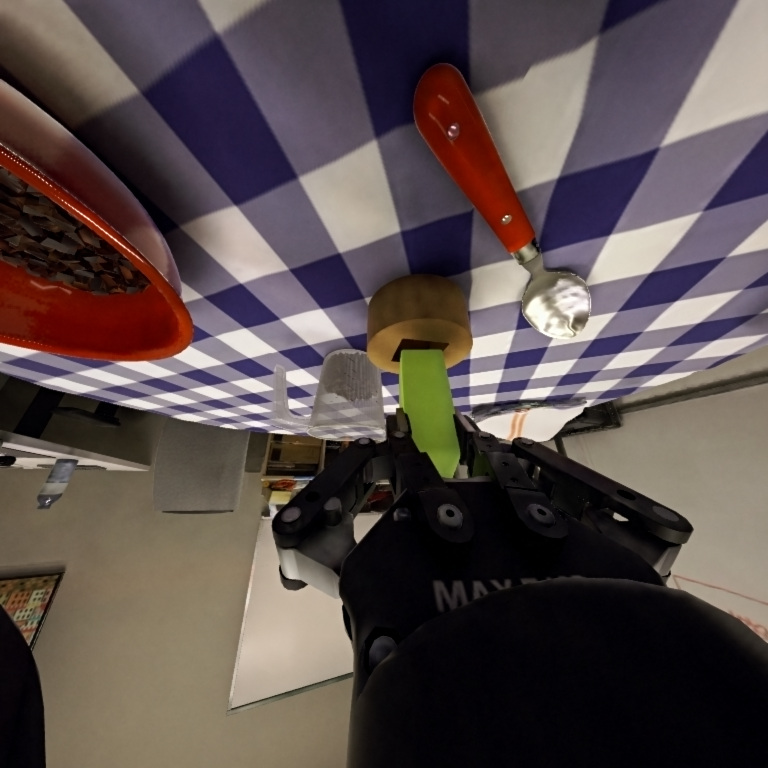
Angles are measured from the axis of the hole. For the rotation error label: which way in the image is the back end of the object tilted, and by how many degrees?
Right, 2°
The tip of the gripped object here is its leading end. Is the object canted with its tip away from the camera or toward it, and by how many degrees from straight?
Tip away from the camera, 11°
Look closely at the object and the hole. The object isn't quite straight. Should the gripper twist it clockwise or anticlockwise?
clockwise
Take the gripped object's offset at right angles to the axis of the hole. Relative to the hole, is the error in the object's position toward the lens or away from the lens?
Away from the lens
